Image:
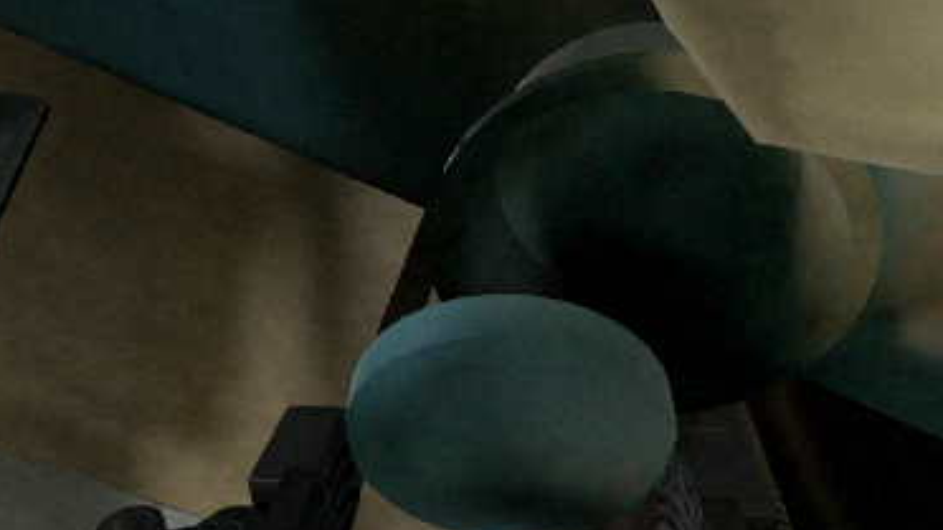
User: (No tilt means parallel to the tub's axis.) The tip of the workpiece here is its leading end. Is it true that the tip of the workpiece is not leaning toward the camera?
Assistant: No

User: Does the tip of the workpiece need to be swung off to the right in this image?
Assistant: Yes.

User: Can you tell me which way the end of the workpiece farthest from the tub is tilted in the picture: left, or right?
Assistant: Right

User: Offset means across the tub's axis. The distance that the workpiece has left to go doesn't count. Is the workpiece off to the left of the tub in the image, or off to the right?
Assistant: It's off to the left.

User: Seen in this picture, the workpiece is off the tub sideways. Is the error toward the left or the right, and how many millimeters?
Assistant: Toward the left, 16.2 mm
